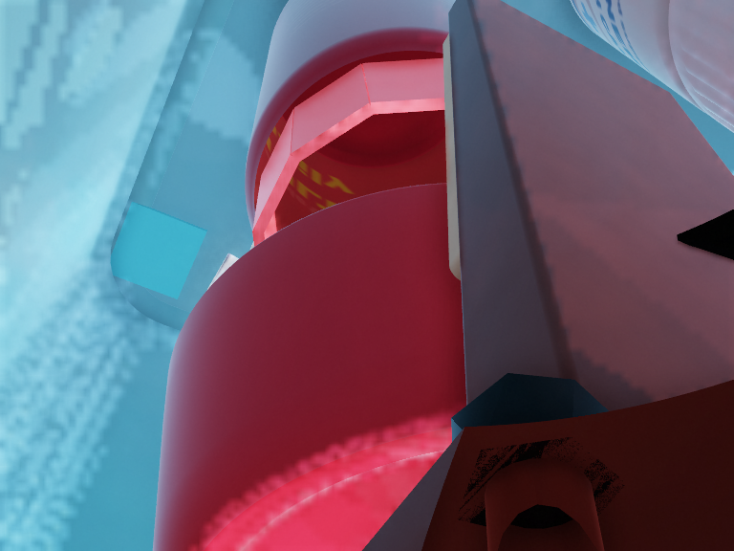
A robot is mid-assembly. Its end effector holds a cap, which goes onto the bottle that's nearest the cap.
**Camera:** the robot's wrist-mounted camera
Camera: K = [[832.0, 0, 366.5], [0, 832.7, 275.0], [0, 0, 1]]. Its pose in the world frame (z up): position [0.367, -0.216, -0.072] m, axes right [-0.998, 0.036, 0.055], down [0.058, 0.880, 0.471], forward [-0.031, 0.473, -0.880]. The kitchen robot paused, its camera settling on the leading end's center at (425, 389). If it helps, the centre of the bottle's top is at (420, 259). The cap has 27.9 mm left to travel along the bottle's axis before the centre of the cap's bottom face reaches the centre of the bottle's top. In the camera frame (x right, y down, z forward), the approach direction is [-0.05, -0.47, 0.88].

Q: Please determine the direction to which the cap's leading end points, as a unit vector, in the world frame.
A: [0.04, -0.22, -0.98]
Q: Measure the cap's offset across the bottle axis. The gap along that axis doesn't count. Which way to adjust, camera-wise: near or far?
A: Far.
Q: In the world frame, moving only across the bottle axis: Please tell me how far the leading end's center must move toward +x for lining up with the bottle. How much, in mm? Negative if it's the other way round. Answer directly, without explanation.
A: -2.7
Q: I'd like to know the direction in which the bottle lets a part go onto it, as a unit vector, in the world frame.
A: [0.00, 0.00, -1.00]
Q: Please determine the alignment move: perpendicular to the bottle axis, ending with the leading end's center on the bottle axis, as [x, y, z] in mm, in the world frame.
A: [-2.7, 0.3, 0.0]
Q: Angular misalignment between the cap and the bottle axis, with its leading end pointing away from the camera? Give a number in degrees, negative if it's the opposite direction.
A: -13
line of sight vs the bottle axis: 28°
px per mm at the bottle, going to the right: 7.9
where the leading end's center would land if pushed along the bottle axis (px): (399, 258)
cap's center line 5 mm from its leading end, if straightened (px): (431, 421)
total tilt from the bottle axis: 13°
